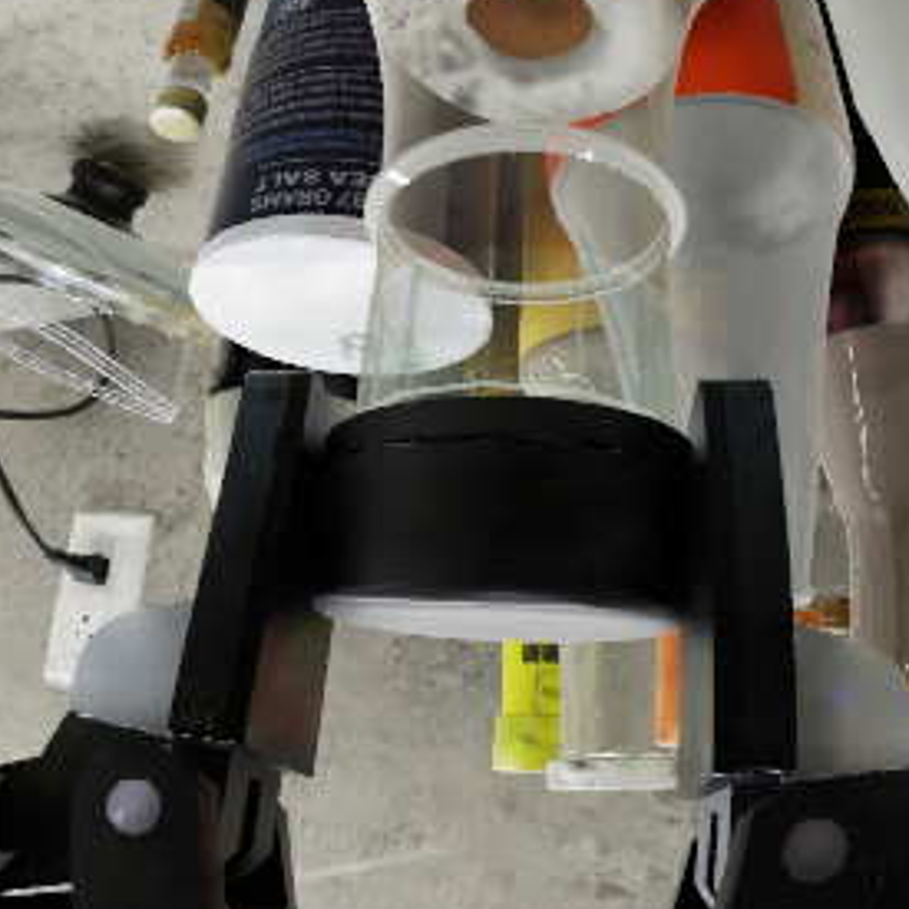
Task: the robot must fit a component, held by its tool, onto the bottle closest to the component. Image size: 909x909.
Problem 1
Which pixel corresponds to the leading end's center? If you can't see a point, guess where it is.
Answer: (509, 457)
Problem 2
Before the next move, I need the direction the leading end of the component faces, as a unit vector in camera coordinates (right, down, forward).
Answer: [0.09, -0.87, 0.49]
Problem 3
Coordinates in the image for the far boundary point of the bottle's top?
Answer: (509, 484)
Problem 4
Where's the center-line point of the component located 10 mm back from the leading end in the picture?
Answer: (505, 549)
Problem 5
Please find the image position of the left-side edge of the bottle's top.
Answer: (353, 431)
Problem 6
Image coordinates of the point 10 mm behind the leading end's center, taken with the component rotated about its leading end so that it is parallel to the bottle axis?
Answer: (503, 548)
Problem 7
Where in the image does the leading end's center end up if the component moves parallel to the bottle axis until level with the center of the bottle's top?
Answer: (510, 441)
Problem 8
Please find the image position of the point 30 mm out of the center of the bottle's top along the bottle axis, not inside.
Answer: (491, 723)
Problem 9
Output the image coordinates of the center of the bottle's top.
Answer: (512, 441)
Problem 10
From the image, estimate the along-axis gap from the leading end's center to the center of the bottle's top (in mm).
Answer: 2
